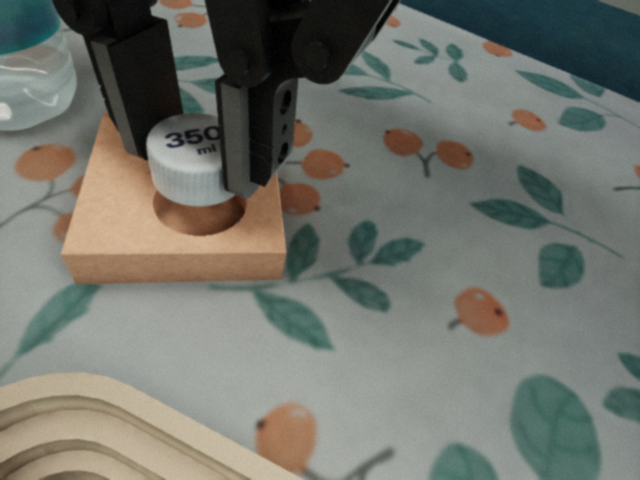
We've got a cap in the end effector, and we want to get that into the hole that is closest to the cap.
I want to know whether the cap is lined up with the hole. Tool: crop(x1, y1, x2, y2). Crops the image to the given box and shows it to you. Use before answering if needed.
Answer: crop(90, 100, 280, 290)
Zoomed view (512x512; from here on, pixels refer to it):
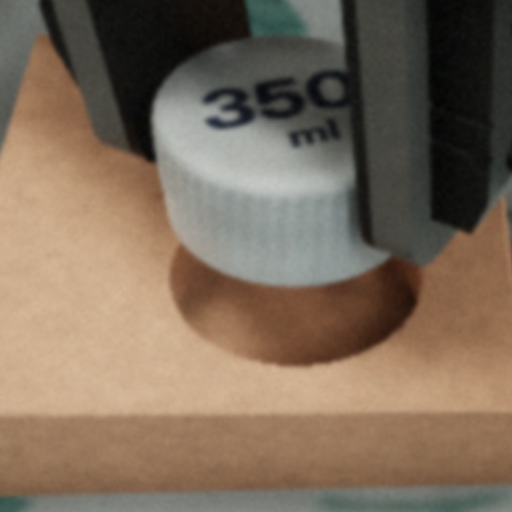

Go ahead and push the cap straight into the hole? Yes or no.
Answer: Yes. It's lined up and straight, so push it straight in.
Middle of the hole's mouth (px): [299, 271]
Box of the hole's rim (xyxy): [169, 189, 422, 365]
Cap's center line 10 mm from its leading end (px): [291, 136]
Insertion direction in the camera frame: [-0.18, 0.62, 0.76]
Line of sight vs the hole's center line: 44°
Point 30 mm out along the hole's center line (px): [287, 84]
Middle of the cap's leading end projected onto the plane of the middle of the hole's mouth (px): [301, 274]
